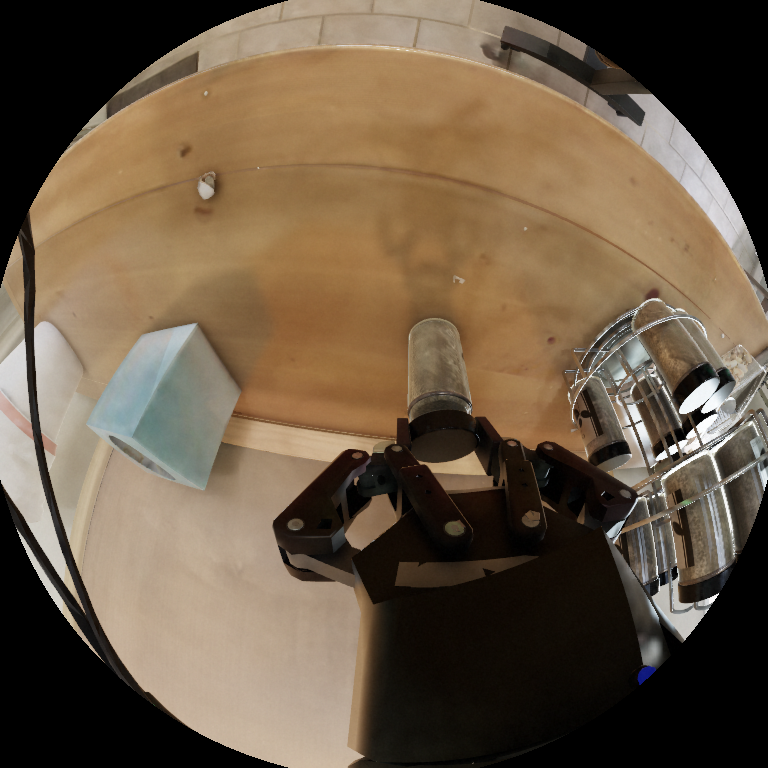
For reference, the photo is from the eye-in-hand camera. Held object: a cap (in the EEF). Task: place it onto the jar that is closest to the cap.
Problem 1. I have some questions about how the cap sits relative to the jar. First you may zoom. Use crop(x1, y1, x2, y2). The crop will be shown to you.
crop(380, 380, 490, 490)
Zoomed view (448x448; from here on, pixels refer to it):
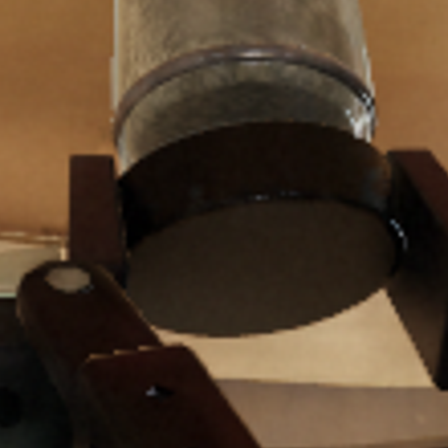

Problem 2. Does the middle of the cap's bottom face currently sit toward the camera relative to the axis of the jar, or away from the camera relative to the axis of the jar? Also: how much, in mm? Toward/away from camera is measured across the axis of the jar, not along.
Toward, 3.0 mm

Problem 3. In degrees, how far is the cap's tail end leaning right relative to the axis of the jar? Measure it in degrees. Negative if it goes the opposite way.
4

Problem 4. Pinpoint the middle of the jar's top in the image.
[248, 194]

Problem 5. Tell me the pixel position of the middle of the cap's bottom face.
[248, 204]

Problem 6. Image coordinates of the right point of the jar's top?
[376, 185]

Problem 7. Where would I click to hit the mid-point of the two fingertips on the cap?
[244, 202]

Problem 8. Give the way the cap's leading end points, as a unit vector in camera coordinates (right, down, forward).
[0.00, -0.76, 0.66]

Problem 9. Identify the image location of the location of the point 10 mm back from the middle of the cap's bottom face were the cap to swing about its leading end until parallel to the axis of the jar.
[251, 262]

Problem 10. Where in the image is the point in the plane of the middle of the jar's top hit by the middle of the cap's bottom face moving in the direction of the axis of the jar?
[247, 185]
